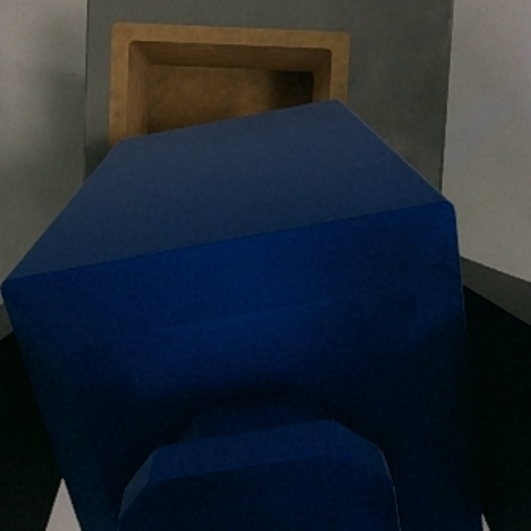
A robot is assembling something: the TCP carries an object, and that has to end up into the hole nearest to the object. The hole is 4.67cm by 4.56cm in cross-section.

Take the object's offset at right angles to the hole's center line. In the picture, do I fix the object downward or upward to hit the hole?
Fix it upward in the picture.

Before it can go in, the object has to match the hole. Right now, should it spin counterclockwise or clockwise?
clockwise

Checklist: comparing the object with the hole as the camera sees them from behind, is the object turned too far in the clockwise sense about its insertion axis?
No

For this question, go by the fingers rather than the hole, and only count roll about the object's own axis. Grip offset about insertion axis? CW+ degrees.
-7°

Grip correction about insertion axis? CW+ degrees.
+7°

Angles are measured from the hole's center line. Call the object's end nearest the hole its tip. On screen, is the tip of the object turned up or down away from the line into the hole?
up

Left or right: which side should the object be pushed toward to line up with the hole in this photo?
left

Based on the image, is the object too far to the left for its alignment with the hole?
No
